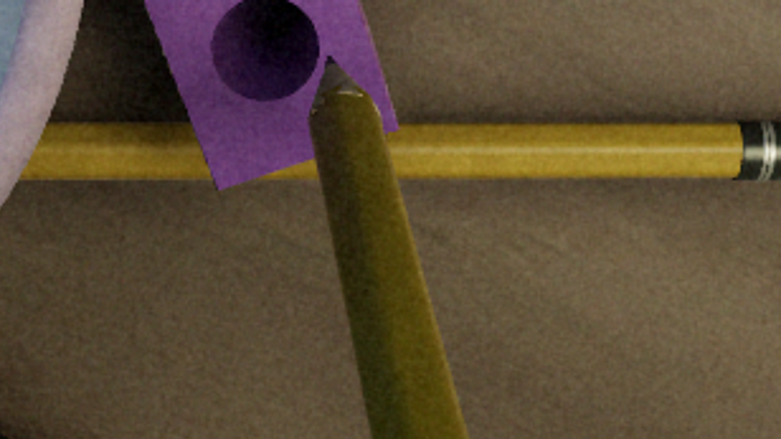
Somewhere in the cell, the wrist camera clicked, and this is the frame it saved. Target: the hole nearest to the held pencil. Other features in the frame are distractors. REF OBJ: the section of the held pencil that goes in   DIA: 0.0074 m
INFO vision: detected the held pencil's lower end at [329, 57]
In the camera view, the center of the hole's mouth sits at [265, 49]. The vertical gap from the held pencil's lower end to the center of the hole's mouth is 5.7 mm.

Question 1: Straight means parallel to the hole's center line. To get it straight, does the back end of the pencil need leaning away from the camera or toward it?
Toward the camera

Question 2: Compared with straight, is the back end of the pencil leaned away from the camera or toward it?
Away from the camera
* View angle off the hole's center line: 19°
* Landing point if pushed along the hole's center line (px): [325, 40]
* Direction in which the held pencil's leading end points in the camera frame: [-0.10, -0.57, 0.82]
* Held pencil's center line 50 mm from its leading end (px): [383, 285]
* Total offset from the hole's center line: 6.7 mm
